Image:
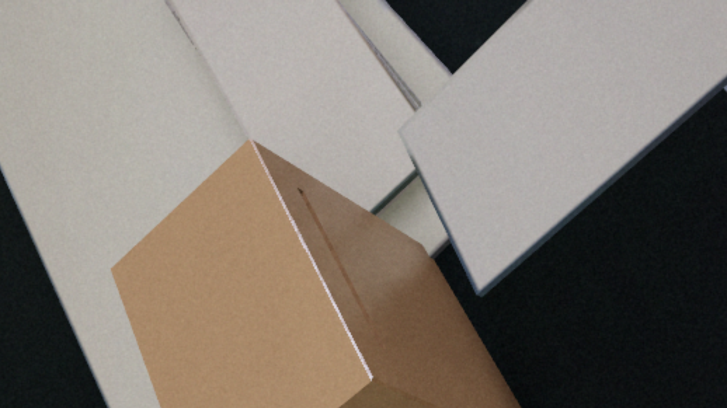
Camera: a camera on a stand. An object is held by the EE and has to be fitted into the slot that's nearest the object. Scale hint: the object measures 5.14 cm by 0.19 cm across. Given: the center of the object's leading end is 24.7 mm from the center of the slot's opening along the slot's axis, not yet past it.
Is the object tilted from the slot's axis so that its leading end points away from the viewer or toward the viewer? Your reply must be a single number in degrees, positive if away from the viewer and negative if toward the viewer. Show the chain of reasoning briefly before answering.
If it were straight, the object would be seen about 78° from end-on
It's seen about 68° from end-on
Its rear end leans 78 - 68 = 10° toward the viewer, so its leading end points away from the viewer
=> 10
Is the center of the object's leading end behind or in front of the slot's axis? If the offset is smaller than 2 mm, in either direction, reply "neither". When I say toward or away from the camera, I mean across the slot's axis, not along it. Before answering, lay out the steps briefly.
Leading end at [436, 210], slot at [339, 264]
Gap along the axis ≈ 24.7 mm
Pushed straight in, it lands at [358, 277]
Its miss has a component of 6.2 px away from the viewer
Scale that way ≈ 1.24 px/mm
Offset = 6.2 / 1.24 = 5.0 mm
=> Behind
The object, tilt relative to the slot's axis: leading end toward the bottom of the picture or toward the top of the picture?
Down
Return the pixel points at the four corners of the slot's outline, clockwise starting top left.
[297, 187], [303, 191], [386, 350], [380, 346]
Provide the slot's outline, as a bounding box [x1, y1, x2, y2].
[297, 187, 386, 350]
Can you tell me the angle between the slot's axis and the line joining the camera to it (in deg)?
73
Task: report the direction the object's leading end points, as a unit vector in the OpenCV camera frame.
[-0.63, 0.62, 0.47]
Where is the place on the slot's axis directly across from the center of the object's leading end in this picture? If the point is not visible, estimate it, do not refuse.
[418, 197]
